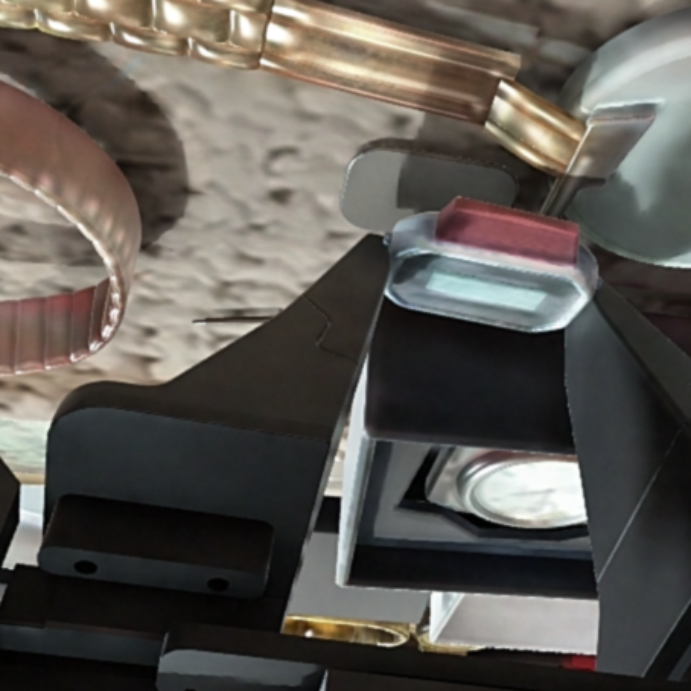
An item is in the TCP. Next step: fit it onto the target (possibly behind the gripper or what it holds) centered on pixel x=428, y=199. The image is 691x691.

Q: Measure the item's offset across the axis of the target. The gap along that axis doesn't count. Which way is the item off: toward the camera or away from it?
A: Away from the camera, 2 mm.
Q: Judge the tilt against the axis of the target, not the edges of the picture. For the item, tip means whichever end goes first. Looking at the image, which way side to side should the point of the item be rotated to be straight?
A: Left
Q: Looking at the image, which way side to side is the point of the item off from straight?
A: Right
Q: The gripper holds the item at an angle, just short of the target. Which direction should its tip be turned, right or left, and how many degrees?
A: Left, 7 degrees
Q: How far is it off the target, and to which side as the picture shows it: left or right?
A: 11 mm to the right
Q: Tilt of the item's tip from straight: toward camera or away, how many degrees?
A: Toward, 12°
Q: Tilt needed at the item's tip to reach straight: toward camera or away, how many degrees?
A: Away, 12°
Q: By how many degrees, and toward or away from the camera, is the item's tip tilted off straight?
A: 12 degrees, toward the camera.
